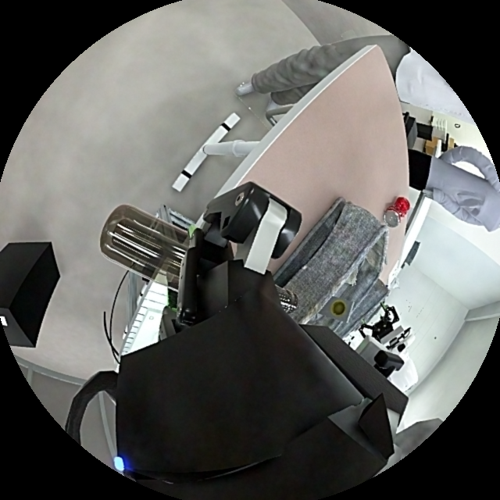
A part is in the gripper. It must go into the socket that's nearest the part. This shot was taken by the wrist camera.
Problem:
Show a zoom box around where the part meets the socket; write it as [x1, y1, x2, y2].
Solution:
[250, 240, 370, 360]
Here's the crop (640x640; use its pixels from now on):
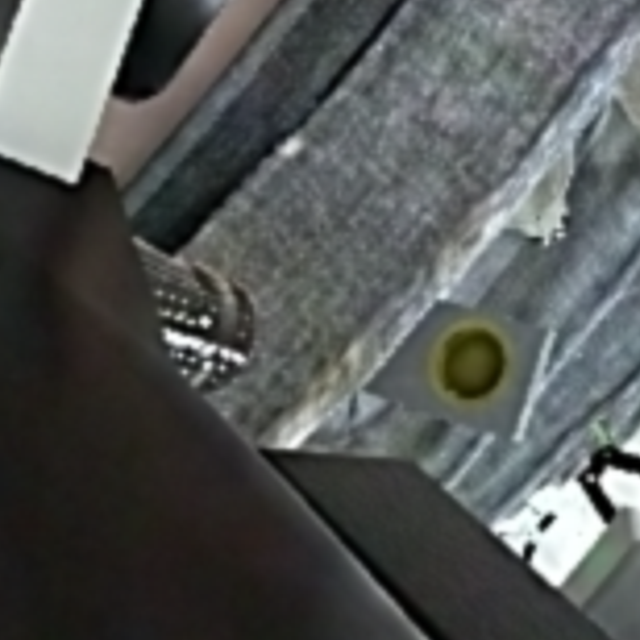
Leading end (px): [220, 340]
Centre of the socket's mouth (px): [470, 363]
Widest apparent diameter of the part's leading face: 120 px
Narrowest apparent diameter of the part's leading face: 74 px
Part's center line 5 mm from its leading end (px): [202, 334]
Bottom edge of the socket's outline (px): [462, 399]
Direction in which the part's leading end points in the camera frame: [0.85, 0.40, 0.33]
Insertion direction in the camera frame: [0.67, 0.33, 0.66]
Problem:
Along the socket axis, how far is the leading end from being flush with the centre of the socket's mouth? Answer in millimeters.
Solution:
Can't tell exactly from this far: probably 194 to 234 mm. A closer look would settle it.
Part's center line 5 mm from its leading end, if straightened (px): [208, 337]
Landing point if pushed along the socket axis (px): [466, 381]
